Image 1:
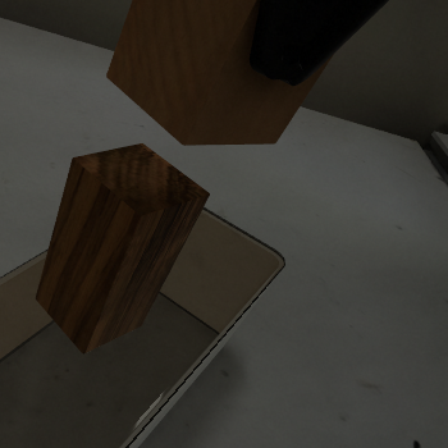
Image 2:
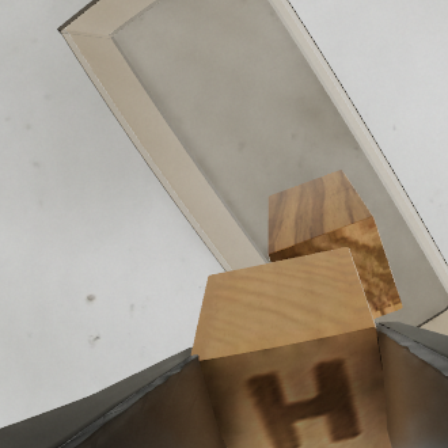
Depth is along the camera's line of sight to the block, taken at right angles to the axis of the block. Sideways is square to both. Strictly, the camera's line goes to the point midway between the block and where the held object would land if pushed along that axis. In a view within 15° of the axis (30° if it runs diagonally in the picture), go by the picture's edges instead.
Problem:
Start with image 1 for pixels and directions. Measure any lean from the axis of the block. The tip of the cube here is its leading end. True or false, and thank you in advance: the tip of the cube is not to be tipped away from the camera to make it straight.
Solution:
False
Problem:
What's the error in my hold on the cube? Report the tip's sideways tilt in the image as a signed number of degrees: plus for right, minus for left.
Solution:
-3°
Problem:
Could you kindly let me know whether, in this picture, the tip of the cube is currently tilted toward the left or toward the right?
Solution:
The tip is tilted toward the left.
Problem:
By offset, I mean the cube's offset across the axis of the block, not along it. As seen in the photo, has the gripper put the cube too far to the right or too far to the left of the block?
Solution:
It has put it too far to the right.
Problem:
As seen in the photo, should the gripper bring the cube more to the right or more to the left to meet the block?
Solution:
It should bring it more to the left.
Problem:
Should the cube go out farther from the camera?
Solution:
Yes
